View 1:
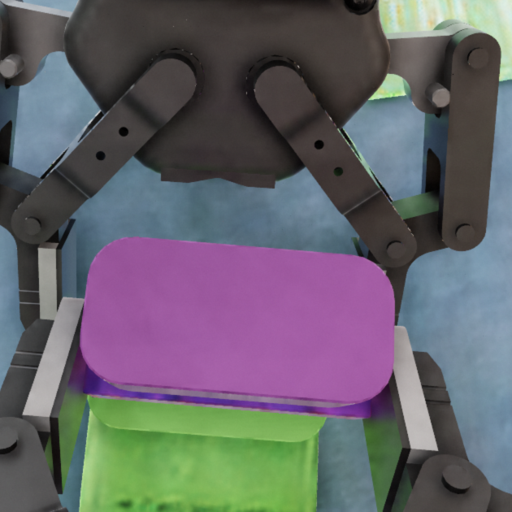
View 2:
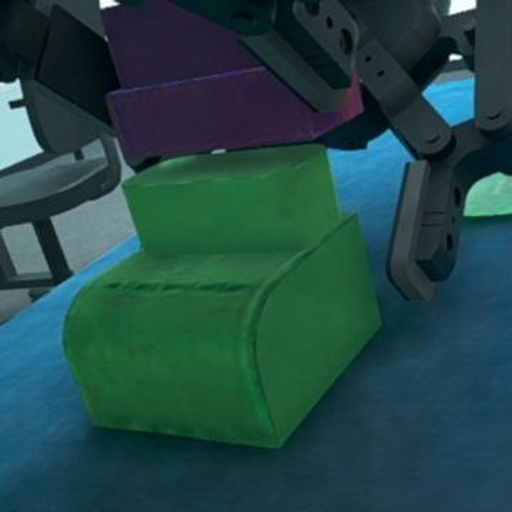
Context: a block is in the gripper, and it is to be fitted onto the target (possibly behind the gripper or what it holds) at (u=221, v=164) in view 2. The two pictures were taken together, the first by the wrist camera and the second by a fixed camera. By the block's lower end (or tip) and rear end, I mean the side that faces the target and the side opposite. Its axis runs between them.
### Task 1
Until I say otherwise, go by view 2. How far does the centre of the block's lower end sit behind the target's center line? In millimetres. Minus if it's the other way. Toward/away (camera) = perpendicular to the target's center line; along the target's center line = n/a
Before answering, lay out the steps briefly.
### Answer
Lower end at (242, 136), target at (221, 164)
Gap along the axis ≈ 5.4 mm
Pushed straight on, it lands at (247, 155)
Its miss has a component of 3.0 px away from the viewer
Scale that way ≈ 0.71 px/mm
Offset = 3.0 / 0.71 = 4.2 mm
Final answer: +4.2

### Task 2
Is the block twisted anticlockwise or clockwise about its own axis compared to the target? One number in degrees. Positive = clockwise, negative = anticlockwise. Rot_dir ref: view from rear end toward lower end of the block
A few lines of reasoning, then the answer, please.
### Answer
Across its lower end, its midline runs from (157, 146) to (339, 125)
Matched to the target, that would run from (157, 146) to (340, 125)
So it's rolled about 0°
Final answer: 0

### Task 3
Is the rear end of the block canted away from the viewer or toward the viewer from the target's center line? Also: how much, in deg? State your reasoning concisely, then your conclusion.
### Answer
If it were straight, the block would be seen about 80° from end-on
It's seen about 80° from end-on
Its rear end leans 80 - 80 = 0°
Final answer: 0°
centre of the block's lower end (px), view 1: (228, 342)
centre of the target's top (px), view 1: (210, 376)
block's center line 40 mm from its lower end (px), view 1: (237, 319)
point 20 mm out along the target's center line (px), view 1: (212, 370)
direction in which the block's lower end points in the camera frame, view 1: [-0.02, 0.27, 0.96]
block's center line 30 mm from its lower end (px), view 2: (214, 29)
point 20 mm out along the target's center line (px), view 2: (201, 94)
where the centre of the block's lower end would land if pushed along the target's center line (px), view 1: (227, 345)
